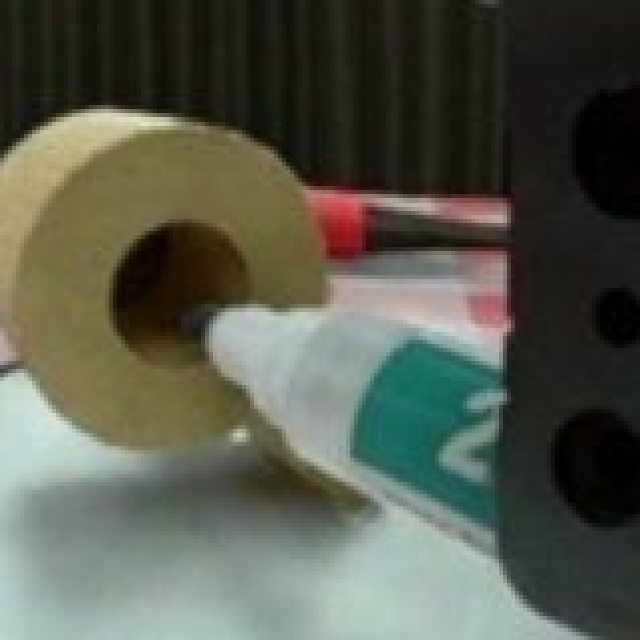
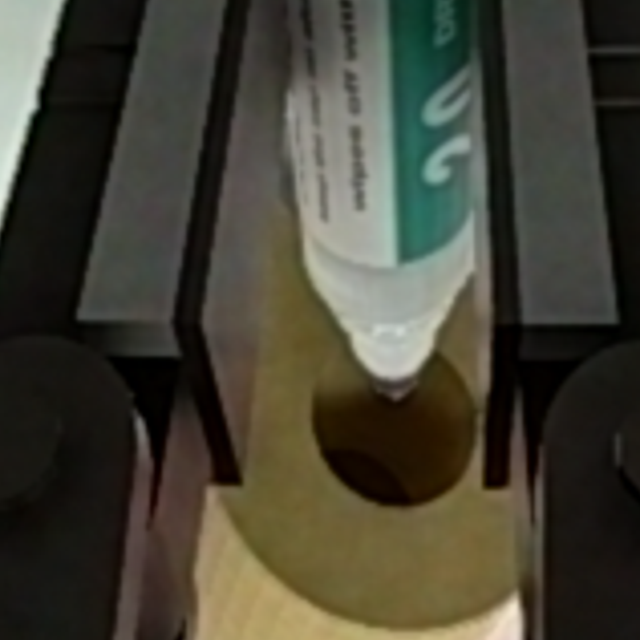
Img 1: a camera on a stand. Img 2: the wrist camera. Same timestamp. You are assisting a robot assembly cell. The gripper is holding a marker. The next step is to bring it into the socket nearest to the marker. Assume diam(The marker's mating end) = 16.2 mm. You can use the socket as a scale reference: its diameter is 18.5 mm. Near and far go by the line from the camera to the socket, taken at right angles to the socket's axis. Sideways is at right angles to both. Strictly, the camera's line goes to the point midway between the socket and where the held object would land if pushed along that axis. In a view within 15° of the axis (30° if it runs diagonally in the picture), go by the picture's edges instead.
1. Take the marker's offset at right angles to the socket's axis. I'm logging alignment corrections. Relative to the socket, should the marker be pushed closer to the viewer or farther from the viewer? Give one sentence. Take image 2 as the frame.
It should be pushed closer to the viewer.
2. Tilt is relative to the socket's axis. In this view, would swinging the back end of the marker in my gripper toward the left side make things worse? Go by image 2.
Yes
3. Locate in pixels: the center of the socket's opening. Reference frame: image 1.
(181, 295)
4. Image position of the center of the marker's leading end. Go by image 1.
(185, 316)
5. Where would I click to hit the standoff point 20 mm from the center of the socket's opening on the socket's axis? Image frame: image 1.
(253, 342)
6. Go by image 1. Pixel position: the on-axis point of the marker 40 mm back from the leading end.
(443, 432)
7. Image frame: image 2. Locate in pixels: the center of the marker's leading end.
(395, 392)
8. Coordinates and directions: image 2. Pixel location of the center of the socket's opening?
(395, 417)
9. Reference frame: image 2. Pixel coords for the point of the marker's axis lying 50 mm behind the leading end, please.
(383, 87)
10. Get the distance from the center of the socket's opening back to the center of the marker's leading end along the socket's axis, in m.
0.0006 m
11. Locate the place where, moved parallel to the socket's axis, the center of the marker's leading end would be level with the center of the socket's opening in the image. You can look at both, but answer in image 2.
(394, 394)
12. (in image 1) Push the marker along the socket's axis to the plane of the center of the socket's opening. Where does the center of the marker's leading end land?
(183, 315)
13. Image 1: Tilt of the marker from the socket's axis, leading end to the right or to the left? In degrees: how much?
left, 14°
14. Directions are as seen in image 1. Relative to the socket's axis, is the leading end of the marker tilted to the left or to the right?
left
